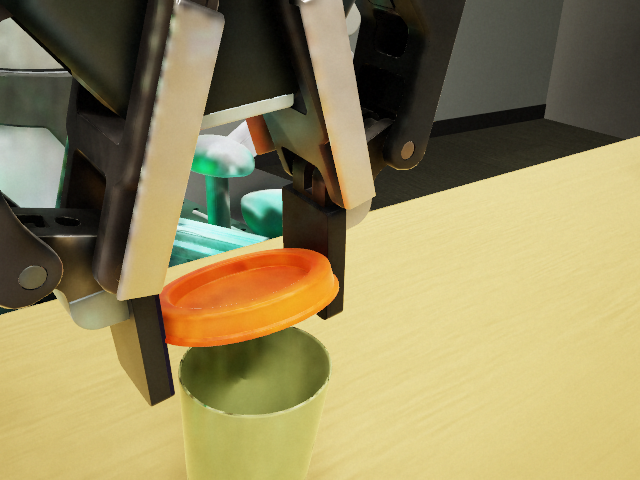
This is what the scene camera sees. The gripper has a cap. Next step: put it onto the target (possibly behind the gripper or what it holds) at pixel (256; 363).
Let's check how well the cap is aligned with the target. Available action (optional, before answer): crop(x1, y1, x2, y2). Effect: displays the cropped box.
crop(110, 210, 380, 480)
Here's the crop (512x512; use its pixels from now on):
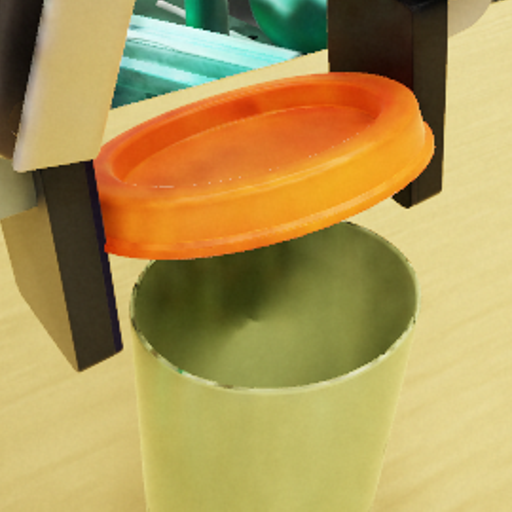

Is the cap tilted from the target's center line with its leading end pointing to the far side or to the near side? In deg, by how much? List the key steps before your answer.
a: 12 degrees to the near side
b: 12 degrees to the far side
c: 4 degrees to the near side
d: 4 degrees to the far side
If it were straight, the cap would be seen about 60° from end-on
It's seen about 72° from end-on
Its rear end leans 72 - 60 = 12° to the far side, so its leading end points to the near side
So: a

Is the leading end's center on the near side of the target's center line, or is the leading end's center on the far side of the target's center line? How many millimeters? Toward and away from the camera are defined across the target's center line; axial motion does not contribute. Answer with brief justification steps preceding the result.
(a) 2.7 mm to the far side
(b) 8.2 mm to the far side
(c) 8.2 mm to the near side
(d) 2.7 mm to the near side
Leading end at (261, 177), target at (277, 290)
Gap along the axis ≈ 21.5 mm
Pushed straight on, it lands at (264, 301)
Its miss has a component of 10.7 px to the near side
Scale that way ≈ 3.92 px/mm
Offset = 10.7 / 3.92 = 2.7 mm
So: d

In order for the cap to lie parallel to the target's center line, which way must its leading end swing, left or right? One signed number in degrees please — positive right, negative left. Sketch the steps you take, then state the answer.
Leading end at (261, 177)
10 mm back along its center line: (245, 111)
If it were straight, that would be at (259, 115)
The difference has a component of 14.5 px left
At about 7.19 px/mm, that's 14.5 / 7.19 = 2.0 mm
Its rear end leans asin(2.0 / 10) = 12° that way, so its leading end points right
So: -12

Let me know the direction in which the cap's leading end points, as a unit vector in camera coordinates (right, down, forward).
[0.20, 0.95, 0.24]

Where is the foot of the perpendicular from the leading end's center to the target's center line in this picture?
(274, 167)
